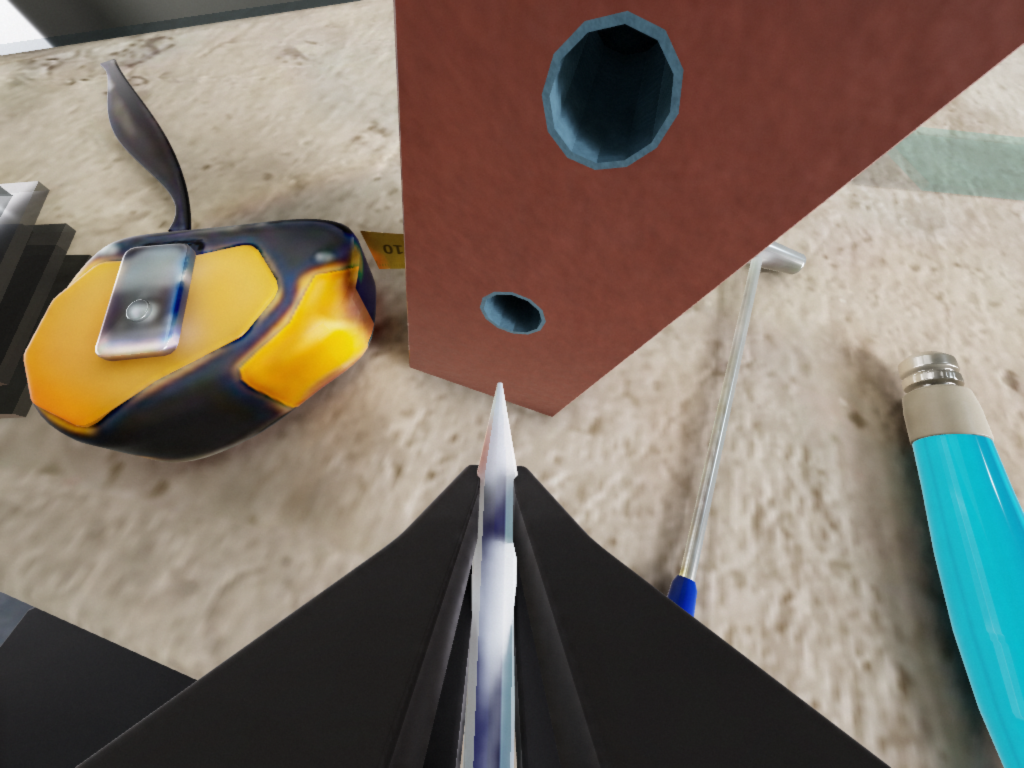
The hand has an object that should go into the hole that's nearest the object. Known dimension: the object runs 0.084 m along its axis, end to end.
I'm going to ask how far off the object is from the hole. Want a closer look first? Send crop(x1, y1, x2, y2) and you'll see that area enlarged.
crop(330, 250, 680, 600)
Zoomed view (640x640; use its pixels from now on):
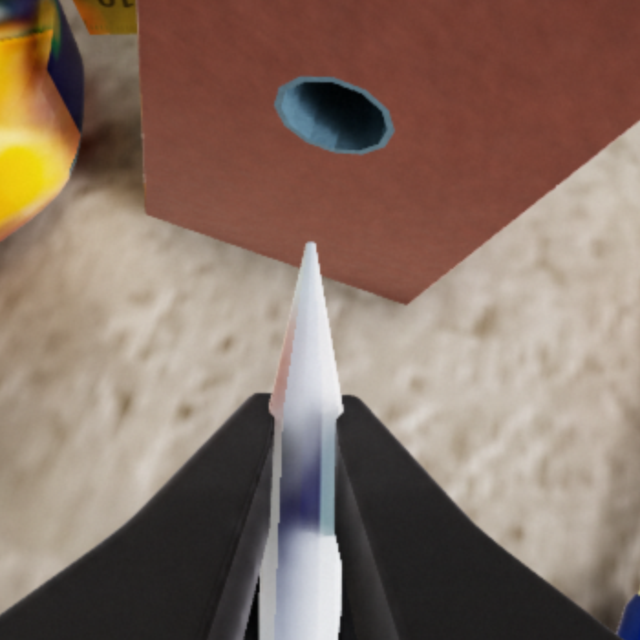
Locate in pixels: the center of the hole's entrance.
[333, 118]
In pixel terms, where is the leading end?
[310, 243]
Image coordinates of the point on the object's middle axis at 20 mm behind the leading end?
[304, 434]
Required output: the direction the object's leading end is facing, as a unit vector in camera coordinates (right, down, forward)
[0.02, -0.95, 0.31]
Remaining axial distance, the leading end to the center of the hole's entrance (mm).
15.4 mm
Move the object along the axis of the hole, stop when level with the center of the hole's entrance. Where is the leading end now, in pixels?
[346, 129]
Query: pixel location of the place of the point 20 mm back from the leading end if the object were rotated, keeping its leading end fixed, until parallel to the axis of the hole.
[254, 425]
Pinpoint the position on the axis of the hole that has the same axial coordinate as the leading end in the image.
[296, 233]
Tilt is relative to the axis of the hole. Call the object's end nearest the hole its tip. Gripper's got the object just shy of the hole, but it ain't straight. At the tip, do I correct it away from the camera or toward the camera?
Away
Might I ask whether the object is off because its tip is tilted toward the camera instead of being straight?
Yes
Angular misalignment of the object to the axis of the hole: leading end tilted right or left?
left
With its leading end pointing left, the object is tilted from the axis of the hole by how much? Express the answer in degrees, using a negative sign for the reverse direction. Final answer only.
15
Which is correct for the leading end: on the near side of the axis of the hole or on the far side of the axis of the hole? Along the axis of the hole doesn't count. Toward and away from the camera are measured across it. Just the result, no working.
far side
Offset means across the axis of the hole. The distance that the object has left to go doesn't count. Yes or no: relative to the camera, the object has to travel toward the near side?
Yes
